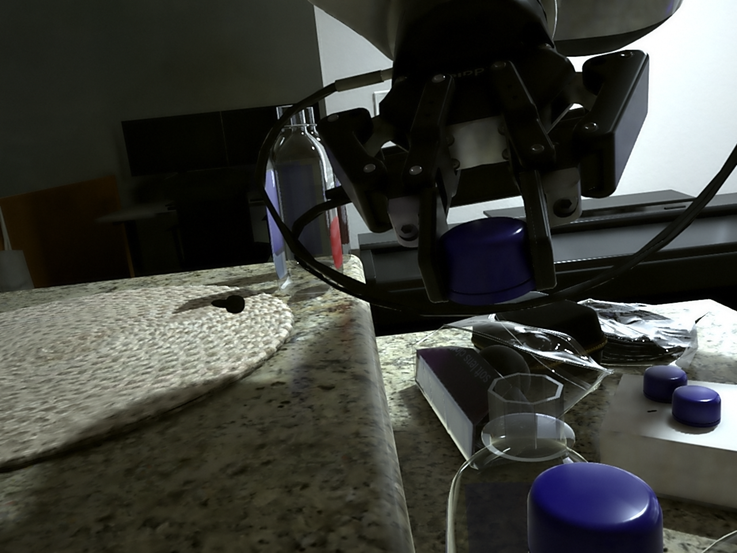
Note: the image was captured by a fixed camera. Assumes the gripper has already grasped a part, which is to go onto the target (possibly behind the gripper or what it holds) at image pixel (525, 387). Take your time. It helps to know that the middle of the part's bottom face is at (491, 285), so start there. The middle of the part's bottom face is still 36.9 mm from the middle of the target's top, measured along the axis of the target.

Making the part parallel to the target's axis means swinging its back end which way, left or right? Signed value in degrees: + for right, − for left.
6
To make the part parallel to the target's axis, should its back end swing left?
No
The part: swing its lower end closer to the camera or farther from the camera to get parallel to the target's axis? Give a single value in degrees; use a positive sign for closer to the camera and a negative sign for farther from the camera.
7
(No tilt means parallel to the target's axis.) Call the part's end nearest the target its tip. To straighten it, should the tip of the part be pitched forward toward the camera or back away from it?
The tip should be pitched forward toward the camera.
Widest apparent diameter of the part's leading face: 94 px
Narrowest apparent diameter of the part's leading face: 35 px
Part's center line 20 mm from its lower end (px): (481, 228)
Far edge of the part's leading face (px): (491, 268)
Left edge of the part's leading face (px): (446, 291)
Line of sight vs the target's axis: 65°
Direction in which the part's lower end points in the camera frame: [0.23, 0.92, 0.33]
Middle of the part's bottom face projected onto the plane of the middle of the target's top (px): (497, 387)
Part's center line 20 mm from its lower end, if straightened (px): (488, 226)
